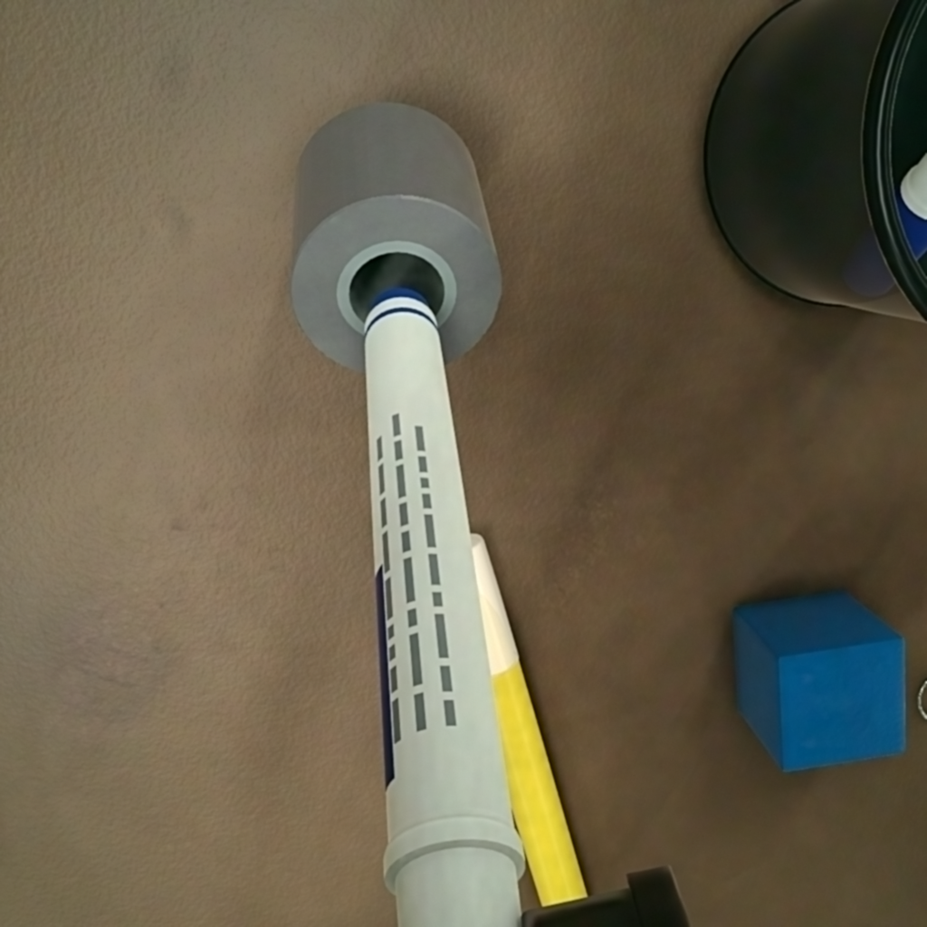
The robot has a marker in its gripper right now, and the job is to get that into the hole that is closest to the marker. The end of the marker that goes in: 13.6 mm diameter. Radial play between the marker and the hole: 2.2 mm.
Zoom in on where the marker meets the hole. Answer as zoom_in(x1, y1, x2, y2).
zoom_in(280, 220, 550, 490)
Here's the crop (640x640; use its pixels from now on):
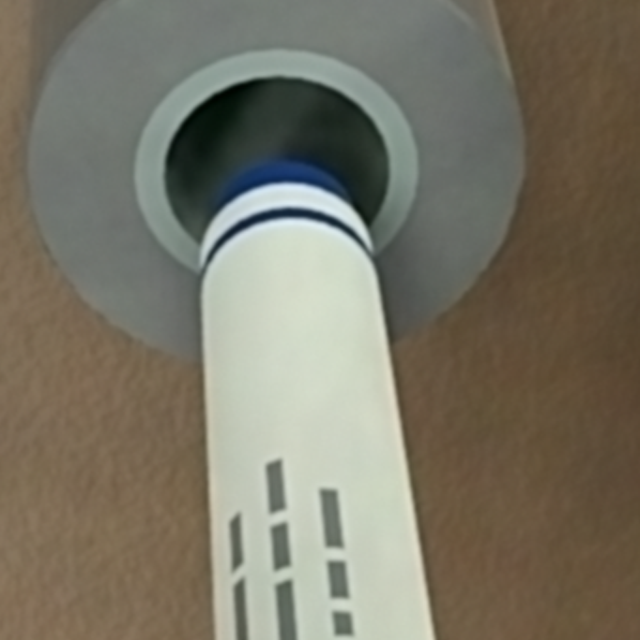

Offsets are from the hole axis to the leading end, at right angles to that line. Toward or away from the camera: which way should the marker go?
Toward the camera

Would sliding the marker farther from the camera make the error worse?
Yes

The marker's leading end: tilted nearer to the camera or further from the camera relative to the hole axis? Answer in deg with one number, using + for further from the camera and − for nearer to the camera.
0.9
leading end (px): [282, 220]
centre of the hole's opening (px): [277, 176]
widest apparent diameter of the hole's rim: 226 px
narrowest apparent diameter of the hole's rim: 192 px
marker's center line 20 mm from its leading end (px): [297, 371]
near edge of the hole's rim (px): [267, 76]
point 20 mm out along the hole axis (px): [292, 326]
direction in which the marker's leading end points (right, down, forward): [-0.10, -0.67, 0.74]
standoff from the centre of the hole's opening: 3 mm
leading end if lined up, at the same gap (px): [279, 194]
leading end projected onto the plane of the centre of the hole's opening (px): [281, 202]
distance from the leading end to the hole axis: 3 mm
